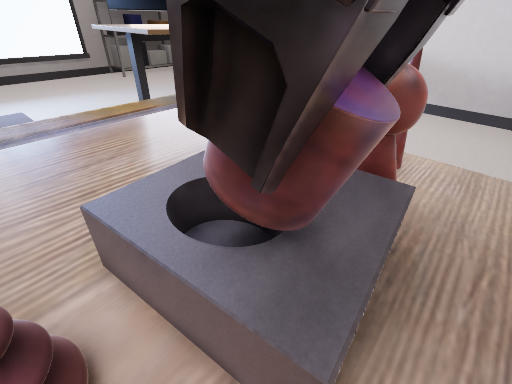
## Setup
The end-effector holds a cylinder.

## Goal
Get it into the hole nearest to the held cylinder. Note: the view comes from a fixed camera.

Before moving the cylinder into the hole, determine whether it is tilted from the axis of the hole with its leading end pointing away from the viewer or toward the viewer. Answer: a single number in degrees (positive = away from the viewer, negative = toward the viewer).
16
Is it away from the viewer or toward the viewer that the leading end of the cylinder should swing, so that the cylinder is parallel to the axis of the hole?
Toward
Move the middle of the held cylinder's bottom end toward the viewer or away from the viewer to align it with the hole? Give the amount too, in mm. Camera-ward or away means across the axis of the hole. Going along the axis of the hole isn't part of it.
3 mm away
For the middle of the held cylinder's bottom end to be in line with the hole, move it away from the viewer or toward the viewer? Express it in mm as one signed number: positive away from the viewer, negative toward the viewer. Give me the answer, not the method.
3
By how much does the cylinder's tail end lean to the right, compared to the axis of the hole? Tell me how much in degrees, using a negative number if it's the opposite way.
18
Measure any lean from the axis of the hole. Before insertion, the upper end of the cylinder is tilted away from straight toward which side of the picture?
Right
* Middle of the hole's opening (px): (227, 204)
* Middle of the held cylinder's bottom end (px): (260, 180)
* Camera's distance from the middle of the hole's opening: 9.8 cm
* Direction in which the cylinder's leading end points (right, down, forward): [-0.35, 0.62, 0.70]
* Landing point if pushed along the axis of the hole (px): (259, 209)
